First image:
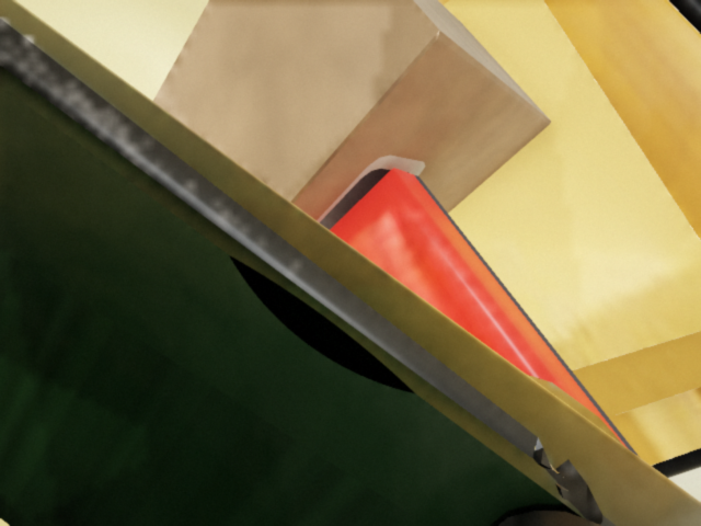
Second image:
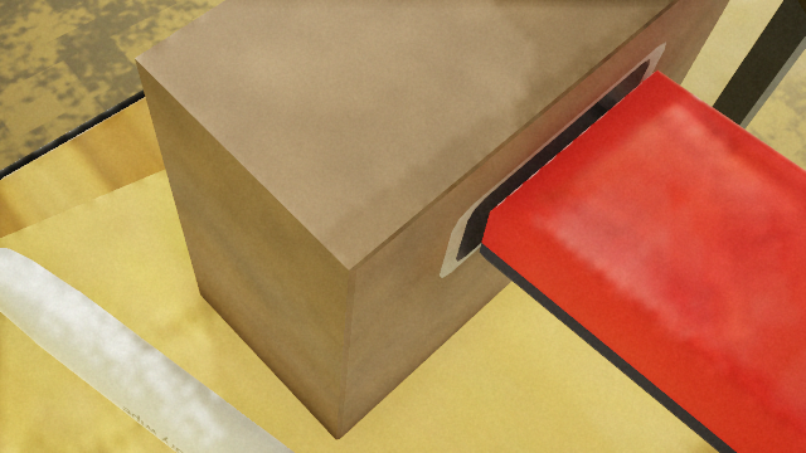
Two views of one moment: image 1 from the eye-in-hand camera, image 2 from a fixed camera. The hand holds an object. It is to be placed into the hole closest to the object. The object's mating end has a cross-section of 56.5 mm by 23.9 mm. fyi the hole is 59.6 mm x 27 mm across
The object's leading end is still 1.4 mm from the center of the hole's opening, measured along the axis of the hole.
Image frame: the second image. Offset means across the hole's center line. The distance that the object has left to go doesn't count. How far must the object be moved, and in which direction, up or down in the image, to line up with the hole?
2.0 mm down
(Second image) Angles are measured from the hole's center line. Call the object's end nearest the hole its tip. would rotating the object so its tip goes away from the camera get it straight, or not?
no
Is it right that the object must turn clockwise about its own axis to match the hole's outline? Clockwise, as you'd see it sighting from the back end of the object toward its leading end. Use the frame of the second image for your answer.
No
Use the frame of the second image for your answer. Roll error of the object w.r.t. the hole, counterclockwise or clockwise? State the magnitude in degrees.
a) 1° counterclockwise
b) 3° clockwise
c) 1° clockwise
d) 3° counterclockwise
b
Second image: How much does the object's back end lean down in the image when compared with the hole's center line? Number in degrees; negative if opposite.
-4
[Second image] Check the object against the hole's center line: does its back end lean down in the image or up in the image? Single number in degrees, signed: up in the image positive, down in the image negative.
+4
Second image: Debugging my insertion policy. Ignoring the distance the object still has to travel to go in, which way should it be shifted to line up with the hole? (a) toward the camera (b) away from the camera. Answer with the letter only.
a
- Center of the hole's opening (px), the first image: x=331, y=235
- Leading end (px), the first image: x=342, y=233
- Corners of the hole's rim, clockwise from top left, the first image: x=371, y=167, x=416, y=173, x=303, y=284, x=250, y=295
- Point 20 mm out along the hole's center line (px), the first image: x=366, y=287
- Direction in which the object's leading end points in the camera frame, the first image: [-0.52, -0.79, 0.34]
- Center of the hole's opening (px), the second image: x=554, y=160
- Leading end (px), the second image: x=566, y=158
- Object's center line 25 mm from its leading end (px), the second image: x=657, y=227
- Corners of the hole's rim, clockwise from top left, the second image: x=470, y=210, x=655, y=51, x=620, y=120, x=453, y=267
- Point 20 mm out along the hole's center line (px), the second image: x=622, y=219
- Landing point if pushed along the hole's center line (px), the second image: x=561, y=154
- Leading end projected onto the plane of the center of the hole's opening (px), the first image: x=339, y=229
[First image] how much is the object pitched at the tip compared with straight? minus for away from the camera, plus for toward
-4°
